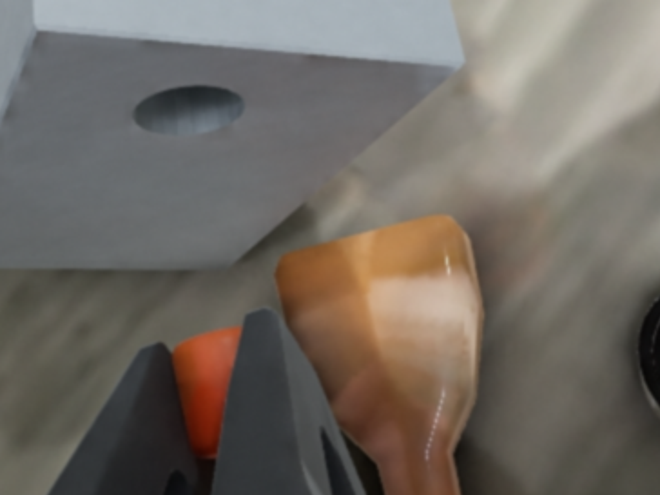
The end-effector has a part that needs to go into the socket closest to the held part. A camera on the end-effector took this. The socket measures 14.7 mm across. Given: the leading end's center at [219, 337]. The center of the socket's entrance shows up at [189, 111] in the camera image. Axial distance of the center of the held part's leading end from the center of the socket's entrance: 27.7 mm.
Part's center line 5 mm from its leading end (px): [227, 378]
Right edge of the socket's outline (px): [245, 105]
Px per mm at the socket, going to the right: 7.6
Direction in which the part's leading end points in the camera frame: [-0.20, -0.88, 0.43]
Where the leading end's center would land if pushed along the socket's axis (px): [197, 135]
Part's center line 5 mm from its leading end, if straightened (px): [223, 378]

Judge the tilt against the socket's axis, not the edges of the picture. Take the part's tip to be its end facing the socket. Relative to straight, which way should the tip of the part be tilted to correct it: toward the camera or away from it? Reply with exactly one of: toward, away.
away

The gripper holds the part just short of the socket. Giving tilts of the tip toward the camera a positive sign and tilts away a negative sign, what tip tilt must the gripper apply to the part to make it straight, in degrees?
-3°

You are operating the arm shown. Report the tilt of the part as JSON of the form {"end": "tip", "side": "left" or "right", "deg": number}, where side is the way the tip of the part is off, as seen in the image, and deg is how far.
{"end": "tip", "side": "left", "deg": 6}

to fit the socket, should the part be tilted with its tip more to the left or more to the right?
right

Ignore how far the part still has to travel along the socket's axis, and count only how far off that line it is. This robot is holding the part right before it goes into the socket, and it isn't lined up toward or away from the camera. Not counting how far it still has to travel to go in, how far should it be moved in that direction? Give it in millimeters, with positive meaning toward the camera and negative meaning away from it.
+7.9 mm

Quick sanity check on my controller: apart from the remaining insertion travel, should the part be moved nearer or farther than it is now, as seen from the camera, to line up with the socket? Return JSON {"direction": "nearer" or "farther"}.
{"direction": "nearer"}
